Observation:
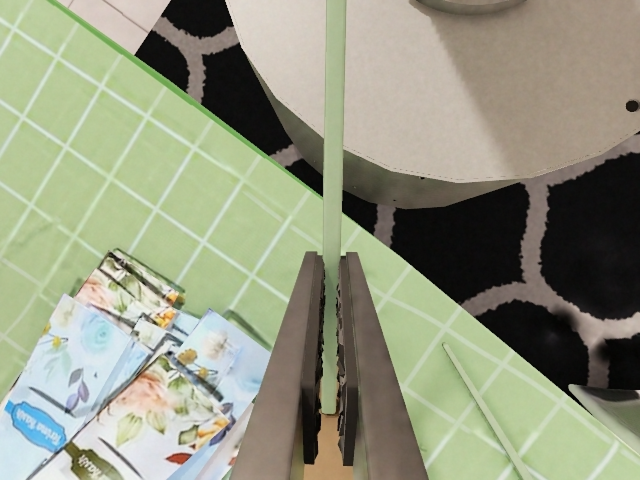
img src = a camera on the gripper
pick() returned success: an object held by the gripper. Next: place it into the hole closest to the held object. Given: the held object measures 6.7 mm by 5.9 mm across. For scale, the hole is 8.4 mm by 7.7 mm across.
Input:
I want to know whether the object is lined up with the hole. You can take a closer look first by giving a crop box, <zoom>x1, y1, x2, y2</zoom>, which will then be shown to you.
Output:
<zoom>280, 350, 380, 450</zoom>
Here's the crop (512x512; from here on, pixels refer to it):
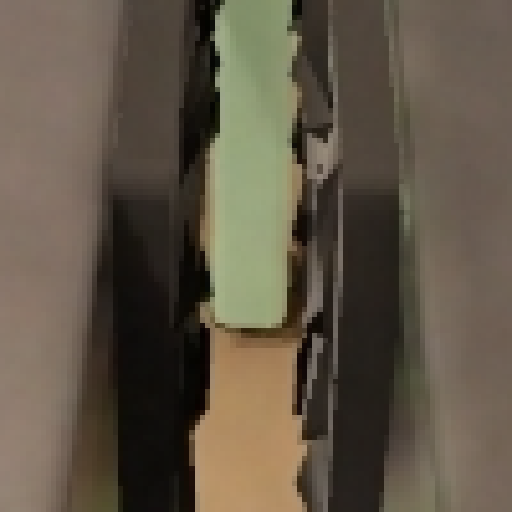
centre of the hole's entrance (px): (254, 287)
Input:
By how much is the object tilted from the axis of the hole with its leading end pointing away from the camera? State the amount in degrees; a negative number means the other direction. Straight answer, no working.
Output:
-2
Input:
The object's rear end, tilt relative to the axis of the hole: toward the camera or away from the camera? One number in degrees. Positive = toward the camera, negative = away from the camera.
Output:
-2
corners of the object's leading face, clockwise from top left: (213, 266), (285, 269), (286, 334), (210, 331)
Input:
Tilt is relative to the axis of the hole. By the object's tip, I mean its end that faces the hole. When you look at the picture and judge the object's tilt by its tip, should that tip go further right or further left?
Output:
The tip should go further right.
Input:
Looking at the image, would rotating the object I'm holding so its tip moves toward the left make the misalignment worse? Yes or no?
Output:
Yes
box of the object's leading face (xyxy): [210, 266, 286, 334]
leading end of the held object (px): (249, 300)
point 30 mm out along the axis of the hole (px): (226, 76)
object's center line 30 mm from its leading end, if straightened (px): (219, 83)
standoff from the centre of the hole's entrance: 2.7 mm
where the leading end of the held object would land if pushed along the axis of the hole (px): (251, 316)
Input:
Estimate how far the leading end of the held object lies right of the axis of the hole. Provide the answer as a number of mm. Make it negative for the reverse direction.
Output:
-0.7
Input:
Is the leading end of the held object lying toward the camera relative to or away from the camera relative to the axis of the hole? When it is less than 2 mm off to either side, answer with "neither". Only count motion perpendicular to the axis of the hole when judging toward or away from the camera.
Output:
toward
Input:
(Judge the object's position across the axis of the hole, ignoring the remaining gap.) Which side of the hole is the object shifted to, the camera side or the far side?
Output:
The camera side, 2.6 mm.
